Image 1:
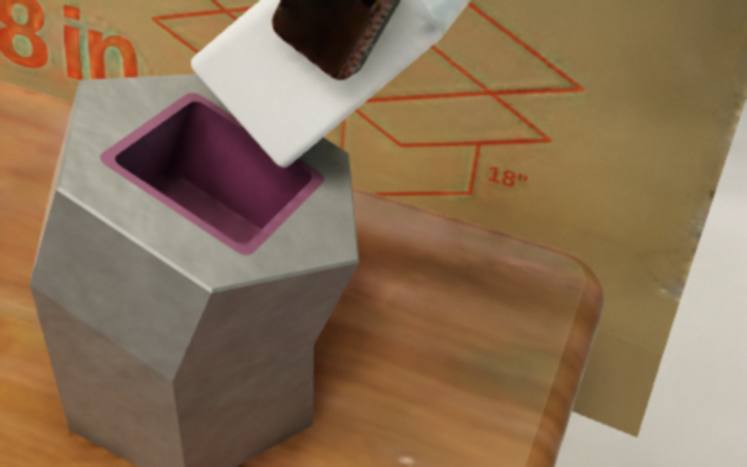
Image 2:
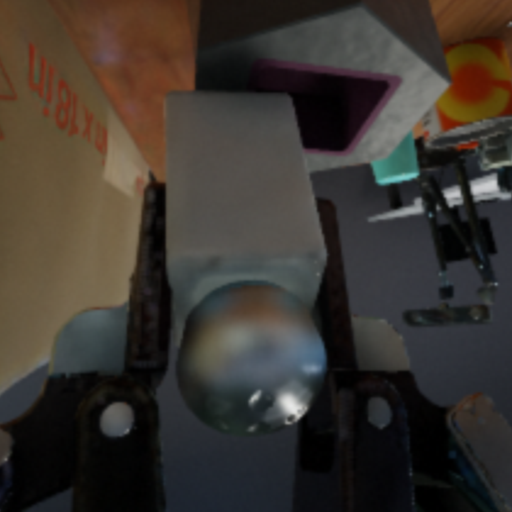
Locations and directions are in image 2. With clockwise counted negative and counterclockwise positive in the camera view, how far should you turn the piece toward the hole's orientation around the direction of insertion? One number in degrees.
-4.0°

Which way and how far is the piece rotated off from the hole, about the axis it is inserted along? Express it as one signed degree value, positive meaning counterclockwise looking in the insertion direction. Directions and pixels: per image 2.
+4.0°

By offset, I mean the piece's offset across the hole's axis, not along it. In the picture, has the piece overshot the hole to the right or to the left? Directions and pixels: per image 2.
It has overshot to the left.

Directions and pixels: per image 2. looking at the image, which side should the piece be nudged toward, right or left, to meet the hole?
right

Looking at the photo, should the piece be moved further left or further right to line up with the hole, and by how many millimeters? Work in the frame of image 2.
Further right, 25.3 mm

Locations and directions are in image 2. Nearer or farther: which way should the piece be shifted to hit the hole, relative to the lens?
Farther

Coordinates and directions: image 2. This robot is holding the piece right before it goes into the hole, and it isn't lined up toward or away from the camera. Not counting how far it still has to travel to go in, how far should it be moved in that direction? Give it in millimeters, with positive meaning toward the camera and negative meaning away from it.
-1.2 mm

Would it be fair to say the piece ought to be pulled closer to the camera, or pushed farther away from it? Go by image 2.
pushed

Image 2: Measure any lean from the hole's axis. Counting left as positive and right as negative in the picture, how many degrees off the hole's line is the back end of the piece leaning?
-7.2°

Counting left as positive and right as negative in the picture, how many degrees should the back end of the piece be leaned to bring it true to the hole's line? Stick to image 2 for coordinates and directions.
7.2°

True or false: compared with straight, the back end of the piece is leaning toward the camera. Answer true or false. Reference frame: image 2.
true

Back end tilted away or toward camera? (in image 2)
toward

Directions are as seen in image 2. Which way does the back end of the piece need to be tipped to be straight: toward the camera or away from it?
The back end needs to be tipped away from the camera.
